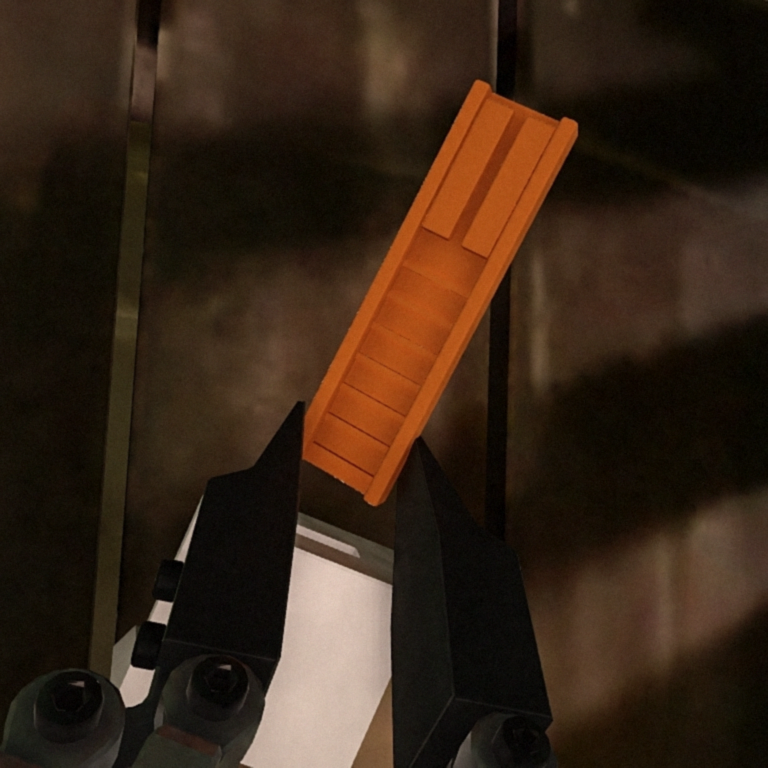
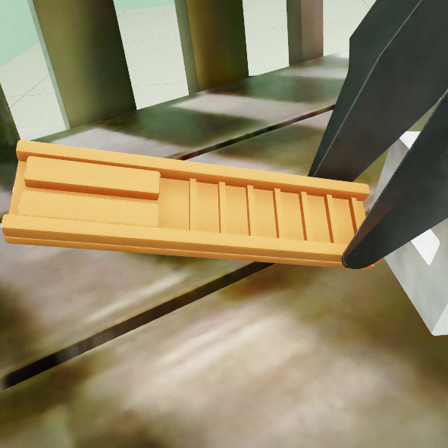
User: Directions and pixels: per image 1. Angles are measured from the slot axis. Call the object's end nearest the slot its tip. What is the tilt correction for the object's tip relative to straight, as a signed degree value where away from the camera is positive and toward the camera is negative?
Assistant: -6°
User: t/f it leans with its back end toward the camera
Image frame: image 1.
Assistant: true
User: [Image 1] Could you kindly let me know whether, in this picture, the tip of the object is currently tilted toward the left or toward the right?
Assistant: The tip is tilted toward the left.
